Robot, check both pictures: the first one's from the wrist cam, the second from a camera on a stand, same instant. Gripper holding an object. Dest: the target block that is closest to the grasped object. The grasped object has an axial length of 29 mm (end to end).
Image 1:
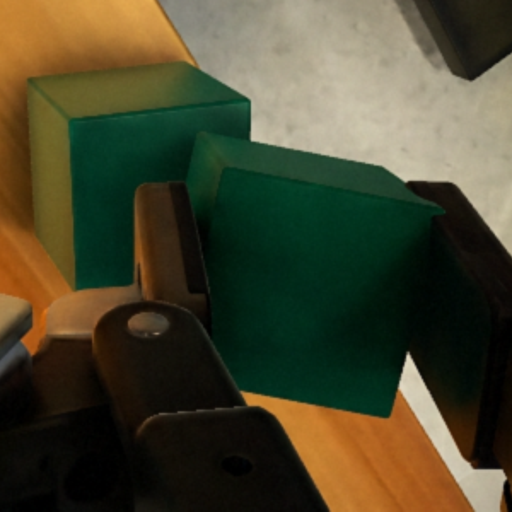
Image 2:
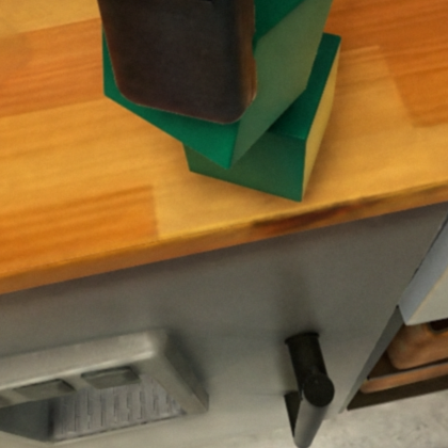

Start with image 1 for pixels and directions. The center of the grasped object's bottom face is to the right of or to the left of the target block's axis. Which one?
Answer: Right

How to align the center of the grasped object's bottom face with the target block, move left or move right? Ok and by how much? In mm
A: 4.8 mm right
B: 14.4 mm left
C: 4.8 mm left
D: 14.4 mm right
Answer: B

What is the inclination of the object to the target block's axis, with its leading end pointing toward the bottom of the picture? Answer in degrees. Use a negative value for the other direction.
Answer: 7

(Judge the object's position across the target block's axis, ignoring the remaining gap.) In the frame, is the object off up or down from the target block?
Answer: down

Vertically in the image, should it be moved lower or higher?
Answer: Higher

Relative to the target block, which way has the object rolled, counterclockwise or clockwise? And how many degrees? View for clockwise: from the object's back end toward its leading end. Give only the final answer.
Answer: Clockwise, 15°

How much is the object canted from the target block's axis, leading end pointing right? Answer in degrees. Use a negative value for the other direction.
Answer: 14

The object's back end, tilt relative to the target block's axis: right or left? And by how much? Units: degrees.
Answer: Left, 14°
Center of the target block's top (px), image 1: [164, 200]
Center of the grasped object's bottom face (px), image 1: [269, 239]
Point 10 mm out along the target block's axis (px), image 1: [186, 222]
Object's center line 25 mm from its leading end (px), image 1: [302, 287]
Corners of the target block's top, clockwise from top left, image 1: [68, 118], [253, 97], [252, 276], [76, 302]
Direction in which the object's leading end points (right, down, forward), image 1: [0.02, -0.19, 0.98]
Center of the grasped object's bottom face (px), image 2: [208, 92]
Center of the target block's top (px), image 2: [258, 69]
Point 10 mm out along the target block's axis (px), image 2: [257, 37]
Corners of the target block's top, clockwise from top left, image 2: [217, 7], [343, 34], [306, 141], [170, 105]
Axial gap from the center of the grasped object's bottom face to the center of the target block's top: 7.6 mm
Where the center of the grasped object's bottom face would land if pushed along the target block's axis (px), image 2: [211, 114]
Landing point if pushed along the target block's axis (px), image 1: [249, 223]

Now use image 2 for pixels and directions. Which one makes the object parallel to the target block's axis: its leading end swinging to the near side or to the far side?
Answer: Far side

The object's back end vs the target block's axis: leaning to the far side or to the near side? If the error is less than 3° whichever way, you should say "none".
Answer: Far side

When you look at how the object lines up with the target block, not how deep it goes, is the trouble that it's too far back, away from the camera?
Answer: No

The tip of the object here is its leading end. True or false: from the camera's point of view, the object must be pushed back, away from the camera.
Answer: True
